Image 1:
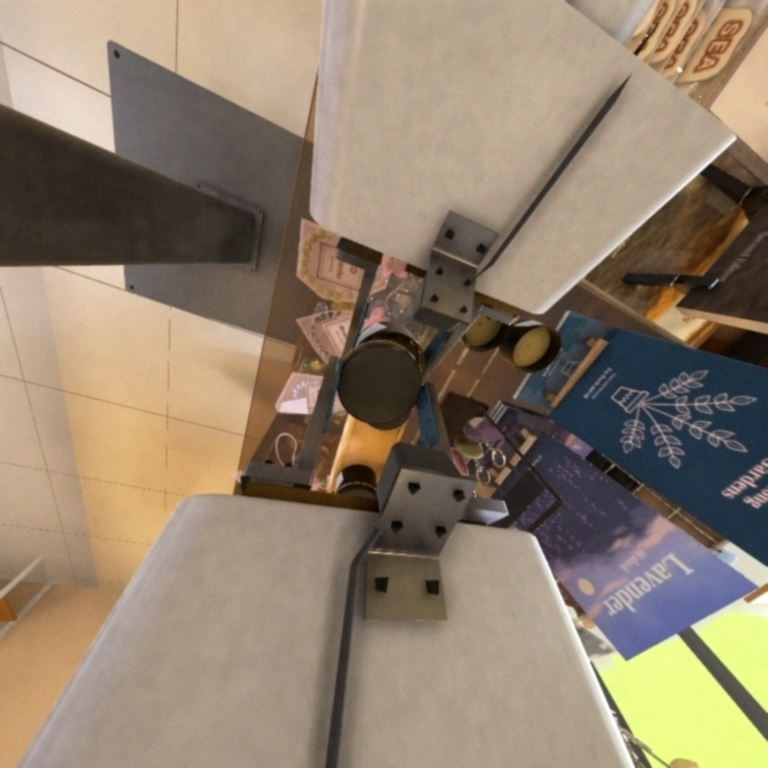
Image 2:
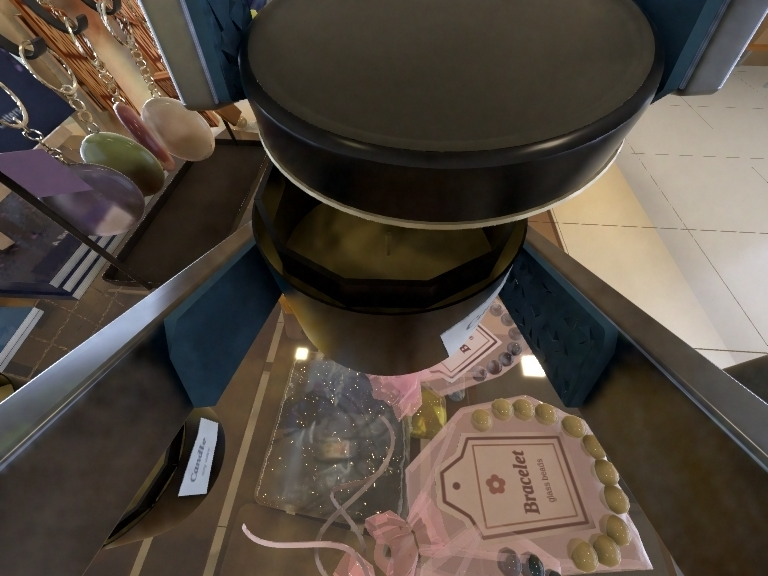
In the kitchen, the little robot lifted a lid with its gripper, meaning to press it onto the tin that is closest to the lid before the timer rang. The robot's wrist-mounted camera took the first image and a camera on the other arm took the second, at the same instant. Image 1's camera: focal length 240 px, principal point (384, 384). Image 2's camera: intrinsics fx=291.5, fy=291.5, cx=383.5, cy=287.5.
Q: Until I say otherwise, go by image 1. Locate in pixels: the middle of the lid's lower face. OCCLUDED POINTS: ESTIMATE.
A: (379, 382)
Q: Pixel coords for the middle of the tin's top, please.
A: (389, 370)
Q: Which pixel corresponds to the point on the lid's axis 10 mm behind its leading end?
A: (380, 387)
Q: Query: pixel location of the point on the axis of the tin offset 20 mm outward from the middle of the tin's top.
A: (392, 380)
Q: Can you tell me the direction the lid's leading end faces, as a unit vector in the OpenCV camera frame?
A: [-0.15, -0.36, 0.92]
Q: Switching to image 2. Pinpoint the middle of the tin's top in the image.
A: (389, 179)
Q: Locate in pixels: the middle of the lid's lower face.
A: (433, 88)
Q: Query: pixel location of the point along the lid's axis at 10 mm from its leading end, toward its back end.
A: (440, 23)
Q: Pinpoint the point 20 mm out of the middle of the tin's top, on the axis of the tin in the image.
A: (391, 76)
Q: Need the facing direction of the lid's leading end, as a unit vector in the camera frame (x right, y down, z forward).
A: [0.04, 0.44, 0.90]
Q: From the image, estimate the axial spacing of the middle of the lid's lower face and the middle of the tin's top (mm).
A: 15.6 mm
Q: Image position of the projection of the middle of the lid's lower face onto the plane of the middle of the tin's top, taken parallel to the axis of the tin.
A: (423, 162)
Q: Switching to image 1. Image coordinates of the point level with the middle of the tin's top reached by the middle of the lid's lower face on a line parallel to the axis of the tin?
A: (378, 374)
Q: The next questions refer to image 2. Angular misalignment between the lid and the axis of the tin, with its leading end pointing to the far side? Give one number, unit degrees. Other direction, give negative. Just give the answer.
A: 7
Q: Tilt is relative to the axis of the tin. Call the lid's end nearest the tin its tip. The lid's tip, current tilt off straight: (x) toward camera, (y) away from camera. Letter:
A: y
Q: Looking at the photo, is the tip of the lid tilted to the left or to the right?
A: To the right.
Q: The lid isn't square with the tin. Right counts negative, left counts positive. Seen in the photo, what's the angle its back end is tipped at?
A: 2°
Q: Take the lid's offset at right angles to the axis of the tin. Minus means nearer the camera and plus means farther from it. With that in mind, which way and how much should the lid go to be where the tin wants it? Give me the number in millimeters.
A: -7.0 mm
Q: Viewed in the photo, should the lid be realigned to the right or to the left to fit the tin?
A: Left
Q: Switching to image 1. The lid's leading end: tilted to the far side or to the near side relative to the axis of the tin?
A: Far side
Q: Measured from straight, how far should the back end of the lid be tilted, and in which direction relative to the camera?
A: 5°, away from the camera
